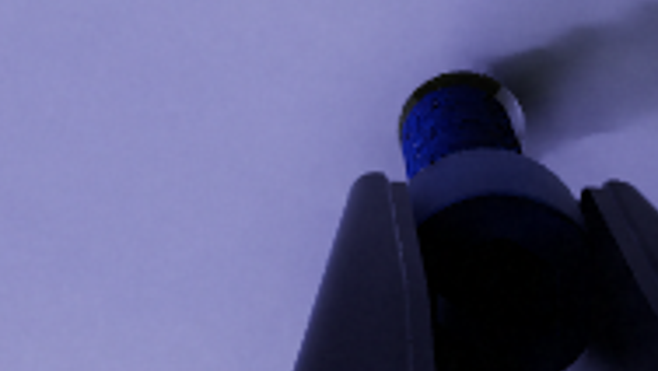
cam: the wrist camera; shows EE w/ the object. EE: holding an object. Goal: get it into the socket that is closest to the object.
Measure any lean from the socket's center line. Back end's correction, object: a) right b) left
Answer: b
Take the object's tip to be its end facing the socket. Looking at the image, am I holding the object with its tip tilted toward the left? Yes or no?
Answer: Yes
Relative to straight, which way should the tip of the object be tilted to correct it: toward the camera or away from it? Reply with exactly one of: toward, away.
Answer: toward
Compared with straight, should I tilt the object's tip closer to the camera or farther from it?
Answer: Closer to the camera.
